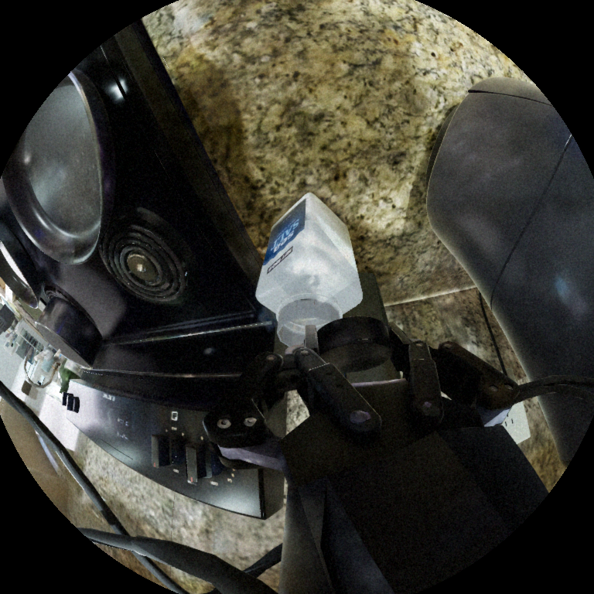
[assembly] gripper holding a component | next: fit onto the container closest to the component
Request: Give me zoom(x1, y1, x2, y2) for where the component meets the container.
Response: zoom(240, 190, 500, 450)
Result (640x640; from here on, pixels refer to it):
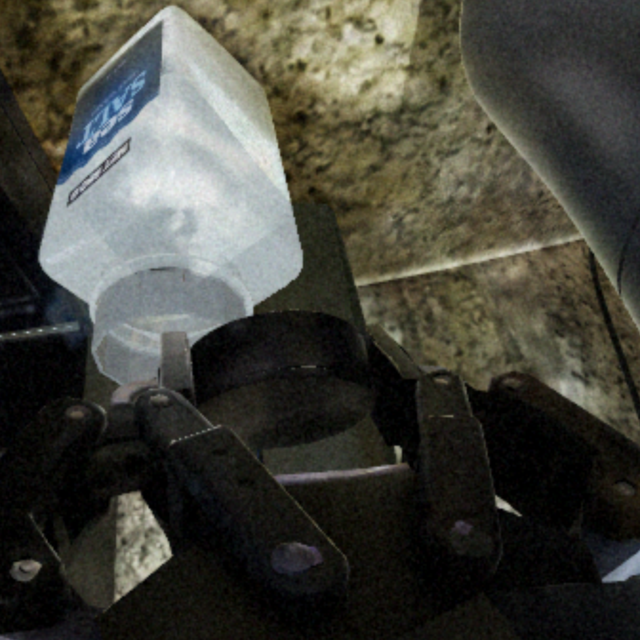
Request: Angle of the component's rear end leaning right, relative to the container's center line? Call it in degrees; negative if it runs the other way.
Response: 0
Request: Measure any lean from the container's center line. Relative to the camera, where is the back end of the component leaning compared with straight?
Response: Away from the camera
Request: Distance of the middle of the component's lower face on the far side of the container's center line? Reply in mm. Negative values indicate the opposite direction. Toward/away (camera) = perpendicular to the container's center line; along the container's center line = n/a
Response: -4
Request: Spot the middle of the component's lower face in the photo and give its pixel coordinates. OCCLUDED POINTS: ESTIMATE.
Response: [275, 360]
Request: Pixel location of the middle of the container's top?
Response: [170, 358]
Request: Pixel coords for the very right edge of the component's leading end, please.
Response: [364, 351]
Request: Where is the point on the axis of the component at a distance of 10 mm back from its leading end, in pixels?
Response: [279, 390]
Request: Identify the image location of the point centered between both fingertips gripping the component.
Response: [270, 352]
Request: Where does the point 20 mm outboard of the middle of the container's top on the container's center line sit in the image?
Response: [170, 415]
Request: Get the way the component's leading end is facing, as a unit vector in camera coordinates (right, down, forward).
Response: [0.02, -0.78, 0.62]
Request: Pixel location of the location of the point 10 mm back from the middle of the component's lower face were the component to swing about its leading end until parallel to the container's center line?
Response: [278, 389]
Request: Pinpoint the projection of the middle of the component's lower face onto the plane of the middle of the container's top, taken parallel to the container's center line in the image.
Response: [273, 345]
